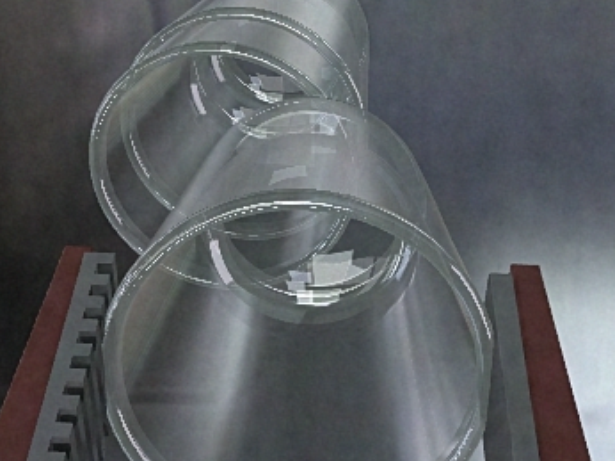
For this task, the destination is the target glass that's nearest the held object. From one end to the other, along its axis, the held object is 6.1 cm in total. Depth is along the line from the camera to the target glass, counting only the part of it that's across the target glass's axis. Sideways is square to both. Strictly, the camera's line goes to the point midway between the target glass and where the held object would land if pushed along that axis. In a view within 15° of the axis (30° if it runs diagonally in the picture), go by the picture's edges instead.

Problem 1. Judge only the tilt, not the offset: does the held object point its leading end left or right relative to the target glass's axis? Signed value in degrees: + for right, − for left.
-4
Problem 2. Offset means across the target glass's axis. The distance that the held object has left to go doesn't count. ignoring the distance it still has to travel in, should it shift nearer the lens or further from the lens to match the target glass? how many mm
further from the lens, 8.3 mm
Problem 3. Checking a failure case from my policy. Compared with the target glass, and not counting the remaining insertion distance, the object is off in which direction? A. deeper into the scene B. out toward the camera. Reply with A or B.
B
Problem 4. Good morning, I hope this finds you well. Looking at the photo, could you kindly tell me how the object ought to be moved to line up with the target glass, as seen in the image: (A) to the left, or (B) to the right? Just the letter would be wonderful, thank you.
A
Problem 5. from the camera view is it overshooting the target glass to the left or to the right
to the right
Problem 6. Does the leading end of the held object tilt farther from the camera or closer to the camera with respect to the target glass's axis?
Farther
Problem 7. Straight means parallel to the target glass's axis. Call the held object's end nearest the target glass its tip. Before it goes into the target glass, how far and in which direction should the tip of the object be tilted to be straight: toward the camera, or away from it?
7° toward the camera
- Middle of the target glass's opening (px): [220, 174]
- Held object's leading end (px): [311, 200]
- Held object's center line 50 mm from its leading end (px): [299, 343]
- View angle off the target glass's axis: 30°
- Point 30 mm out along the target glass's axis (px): [181, 255]
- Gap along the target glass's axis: 11.2 mm
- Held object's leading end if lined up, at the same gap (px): [207, 202]
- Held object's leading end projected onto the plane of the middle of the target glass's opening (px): [320, 172]
